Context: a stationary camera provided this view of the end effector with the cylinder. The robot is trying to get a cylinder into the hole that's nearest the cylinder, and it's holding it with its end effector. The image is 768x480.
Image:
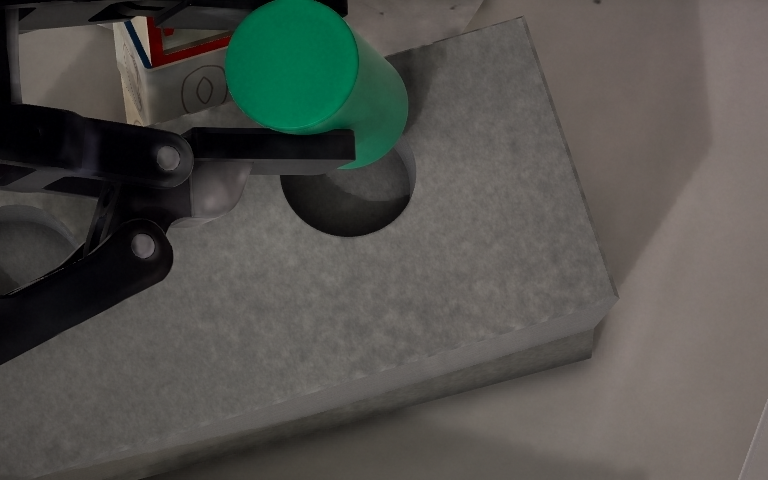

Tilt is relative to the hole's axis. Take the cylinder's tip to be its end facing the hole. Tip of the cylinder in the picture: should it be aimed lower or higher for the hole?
lower
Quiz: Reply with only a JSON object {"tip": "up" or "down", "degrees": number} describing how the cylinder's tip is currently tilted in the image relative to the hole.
{"tip": "up", "degrees": 4.9}
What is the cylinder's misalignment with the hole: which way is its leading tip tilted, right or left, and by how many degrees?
Right, 15.5 degrees
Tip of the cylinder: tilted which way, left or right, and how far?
15.5° to the right
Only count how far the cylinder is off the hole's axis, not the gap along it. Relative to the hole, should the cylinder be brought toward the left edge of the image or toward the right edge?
It should be brought toward the right edge.
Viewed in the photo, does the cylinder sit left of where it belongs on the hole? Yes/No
Yes
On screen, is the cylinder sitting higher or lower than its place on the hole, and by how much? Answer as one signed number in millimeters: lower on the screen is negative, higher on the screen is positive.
+13.3 mm
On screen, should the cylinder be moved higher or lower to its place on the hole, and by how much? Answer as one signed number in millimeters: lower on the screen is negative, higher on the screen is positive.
-13.3 mm
